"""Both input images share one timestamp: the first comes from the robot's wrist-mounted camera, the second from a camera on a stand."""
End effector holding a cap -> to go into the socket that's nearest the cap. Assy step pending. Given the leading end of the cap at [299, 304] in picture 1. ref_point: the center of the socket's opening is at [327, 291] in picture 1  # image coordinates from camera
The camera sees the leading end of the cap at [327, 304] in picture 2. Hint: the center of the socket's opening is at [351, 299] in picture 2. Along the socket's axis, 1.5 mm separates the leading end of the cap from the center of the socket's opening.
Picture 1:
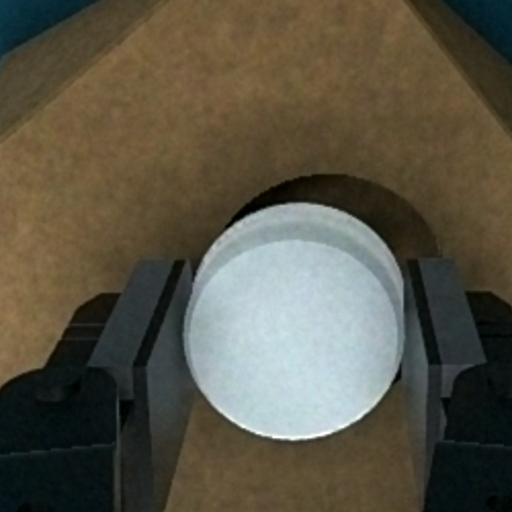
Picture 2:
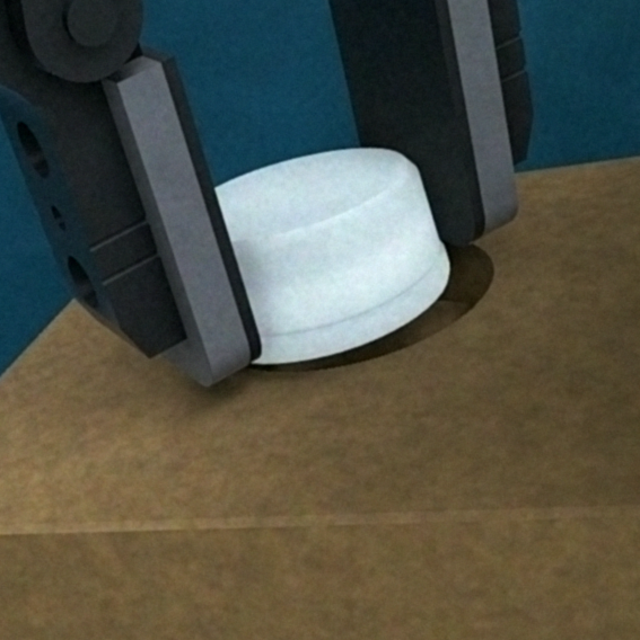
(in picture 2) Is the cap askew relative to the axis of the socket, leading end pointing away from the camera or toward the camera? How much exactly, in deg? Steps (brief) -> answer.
If it were straight, the cap would be seen about 66° from end-on
It's seen about 66° from end-on
Its back end leans 66 - 66 = 0°
Answer: 0°

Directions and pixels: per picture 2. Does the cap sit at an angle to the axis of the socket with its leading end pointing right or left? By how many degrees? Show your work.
Leading end at [327, 304]
10 mm back along its center line: [305, 231]
If it were straight, that would be at [306, 231]
The difference has a component of 1.8 px left
At about 8.4 px/mm, that's 1.8 / 8.4 = 0.2 mm
Its back end leans asin(0.2 / 10) = 1° that way, so its leading end points right
Answer: 1° right

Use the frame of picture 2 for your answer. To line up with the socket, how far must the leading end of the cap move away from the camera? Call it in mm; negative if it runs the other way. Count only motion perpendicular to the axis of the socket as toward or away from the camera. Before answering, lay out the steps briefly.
Picture 2: leading end at [327, 304], socket at [351, 299]
Picture 1: leading end at [299, 304], socket at [327, 291]
Let g be the gap along the axis, d the offset away from picture 2's camera, and s the offset to the right in picture 2
s ≈ -3.0 mm
In picture 2 it looks 0.2 mm out along the axis: 0.92 g + 0.4 d = 0.2
In picture 1 it looks 1.6 mm out along the axis: 0.3 g - 0.83 d + 0.47 s = 1.6
Solving: g = 1.6 mm, d = -3.1 mm
Answer: 3.1

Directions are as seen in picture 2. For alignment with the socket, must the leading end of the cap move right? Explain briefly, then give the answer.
Leading end at [327, 304], socket at [351, 299]
Gap along the axis ≈ 1.5 mm
Pushed straight in, it lands at [330, 316]
Its miss has a component of 24.5 px left
Scale that way ≈ 8.1 px/mm
Offset = 24.5 / 8.1 = 3.0 mm
Answer: yes
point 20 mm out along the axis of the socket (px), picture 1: [329, 337]
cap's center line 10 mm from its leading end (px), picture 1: [297, 325]
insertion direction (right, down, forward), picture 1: [-0.06, -0.25, 0.97]
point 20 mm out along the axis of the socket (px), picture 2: [310, 150]
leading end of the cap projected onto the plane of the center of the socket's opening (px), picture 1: [299, 301]

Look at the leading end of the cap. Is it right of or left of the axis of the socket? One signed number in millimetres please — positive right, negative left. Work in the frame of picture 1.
-4.1

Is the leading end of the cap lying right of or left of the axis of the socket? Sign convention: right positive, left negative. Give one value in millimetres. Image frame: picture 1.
-4.1
